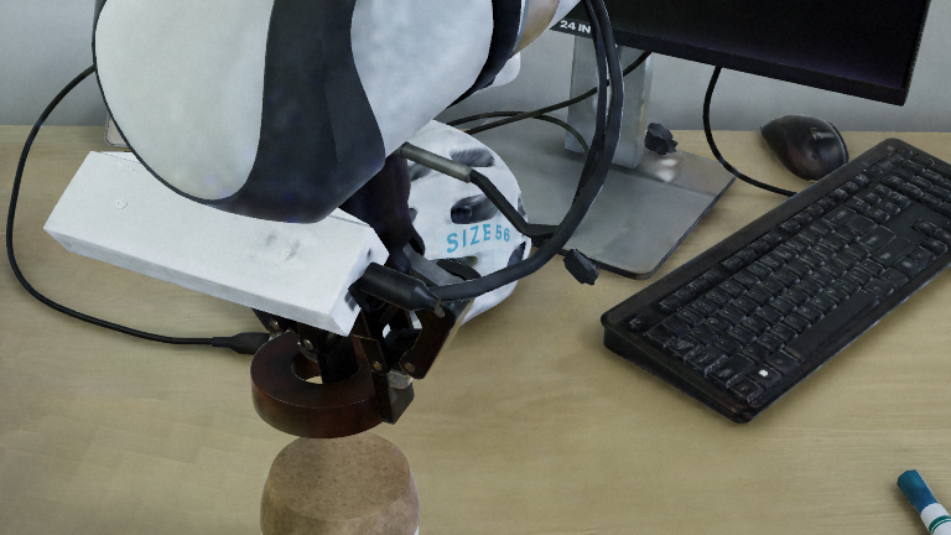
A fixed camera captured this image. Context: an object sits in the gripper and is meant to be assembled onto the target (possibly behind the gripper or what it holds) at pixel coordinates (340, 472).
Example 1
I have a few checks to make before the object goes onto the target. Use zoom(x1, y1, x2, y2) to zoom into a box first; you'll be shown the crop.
zoom(190, 195, 530, 535)
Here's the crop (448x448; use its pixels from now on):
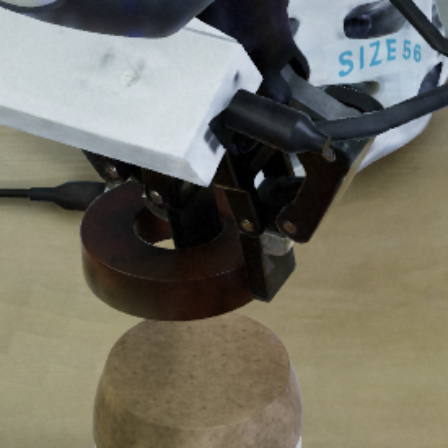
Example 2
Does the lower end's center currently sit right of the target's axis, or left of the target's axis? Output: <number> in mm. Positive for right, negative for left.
-7
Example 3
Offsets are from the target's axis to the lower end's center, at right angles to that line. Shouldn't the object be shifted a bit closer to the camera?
No
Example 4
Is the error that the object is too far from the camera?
No
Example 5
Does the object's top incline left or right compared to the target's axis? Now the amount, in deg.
Left, 2 degrees
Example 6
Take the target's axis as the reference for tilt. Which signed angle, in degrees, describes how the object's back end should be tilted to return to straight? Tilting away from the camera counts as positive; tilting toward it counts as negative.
-4°
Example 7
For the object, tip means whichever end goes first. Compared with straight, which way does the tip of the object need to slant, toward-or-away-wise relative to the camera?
Away from the camera
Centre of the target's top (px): (198, 365)
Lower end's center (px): (181, 263)
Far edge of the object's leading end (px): (181, 210)
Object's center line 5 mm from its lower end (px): (181, 253)
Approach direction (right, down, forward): [-0.05, 0.84, 0.54]
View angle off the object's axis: 55 degrees
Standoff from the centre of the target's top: 63 mm
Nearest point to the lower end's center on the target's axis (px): (198, 244)
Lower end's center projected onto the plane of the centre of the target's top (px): (182, 386)
